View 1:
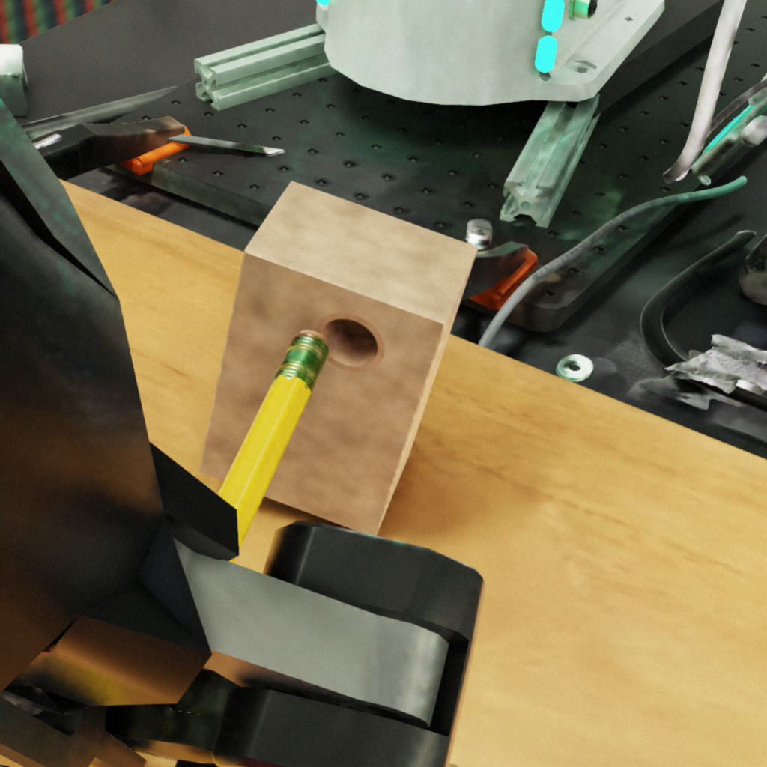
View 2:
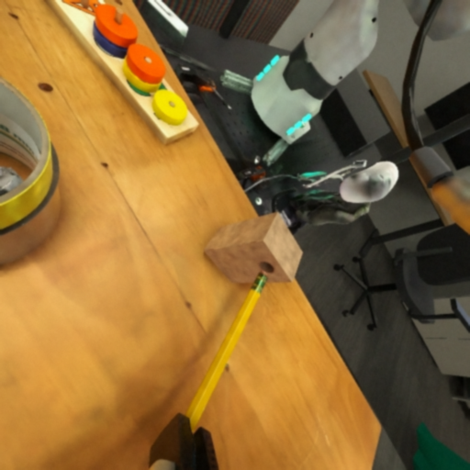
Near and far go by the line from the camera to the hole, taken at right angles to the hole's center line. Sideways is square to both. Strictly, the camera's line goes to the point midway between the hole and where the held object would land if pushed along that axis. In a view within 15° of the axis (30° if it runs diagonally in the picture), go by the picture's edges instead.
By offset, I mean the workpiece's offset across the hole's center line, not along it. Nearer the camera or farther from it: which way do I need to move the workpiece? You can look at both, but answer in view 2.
Farther from it.

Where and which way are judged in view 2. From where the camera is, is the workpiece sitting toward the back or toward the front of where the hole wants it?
front

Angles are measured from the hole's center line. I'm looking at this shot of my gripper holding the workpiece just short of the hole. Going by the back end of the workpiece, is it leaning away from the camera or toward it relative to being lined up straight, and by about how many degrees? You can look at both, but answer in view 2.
Away from the camera, 4°

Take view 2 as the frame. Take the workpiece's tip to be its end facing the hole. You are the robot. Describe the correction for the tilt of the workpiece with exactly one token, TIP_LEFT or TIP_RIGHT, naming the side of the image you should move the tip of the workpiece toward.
TIP_LEFT

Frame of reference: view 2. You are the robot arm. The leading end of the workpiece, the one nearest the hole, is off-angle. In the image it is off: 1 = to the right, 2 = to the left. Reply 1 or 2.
1
